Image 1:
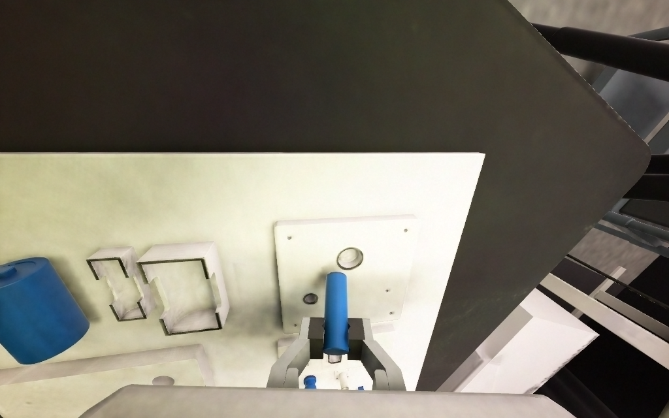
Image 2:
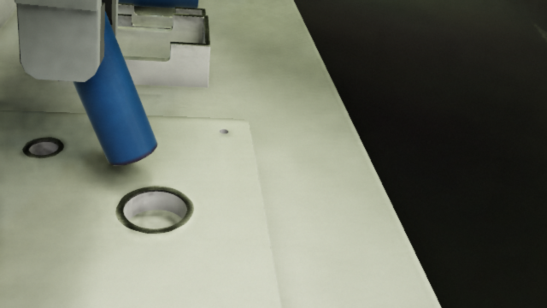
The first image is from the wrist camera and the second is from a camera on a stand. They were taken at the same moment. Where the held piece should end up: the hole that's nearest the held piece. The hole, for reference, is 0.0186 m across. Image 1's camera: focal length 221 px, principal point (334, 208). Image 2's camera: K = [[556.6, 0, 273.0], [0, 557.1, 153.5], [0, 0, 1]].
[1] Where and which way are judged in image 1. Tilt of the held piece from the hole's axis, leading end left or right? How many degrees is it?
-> 15 degrees right
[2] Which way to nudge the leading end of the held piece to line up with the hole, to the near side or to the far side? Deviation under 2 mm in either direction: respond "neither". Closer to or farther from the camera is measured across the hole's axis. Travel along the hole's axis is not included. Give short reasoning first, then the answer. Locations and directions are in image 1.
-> Image 1: leading end at (336, 276), hole at (349, 258)
Image 2: leading end at (133, 153), hole at (155, 208)
Let g be the gap along the axis, d the offset away from image 1's camera, and s the offset to the right in image 1
s ≈ -14.1 mm
In image 1 it looks 8.8 mm out along the axis: 0.63 g + 0.78 d + 0.05 s = 8.8
In image 2 it looks 16.6 mm out along the axis: 0.78 g - 0.15 d - 0.61 s = 16.6
Solving: g = 10.9 mm, d = 3.4 mm
Answer: Near side
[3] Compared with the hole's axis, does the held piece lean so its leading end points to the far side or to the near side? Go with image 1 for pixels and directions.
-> Near side
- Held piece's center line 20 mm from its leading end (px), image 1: (336, 303)
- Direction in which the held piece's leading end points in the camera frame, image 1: [0.02, -0.69, 0.72]
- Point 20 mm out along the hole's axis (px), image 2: (155, 152)
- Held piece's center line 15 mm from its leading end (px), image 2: (114, 109)
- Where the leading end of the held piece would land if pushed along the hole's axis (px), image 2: (134, 182)
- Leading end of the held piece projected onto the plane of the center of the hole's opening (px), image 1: (334, 267)
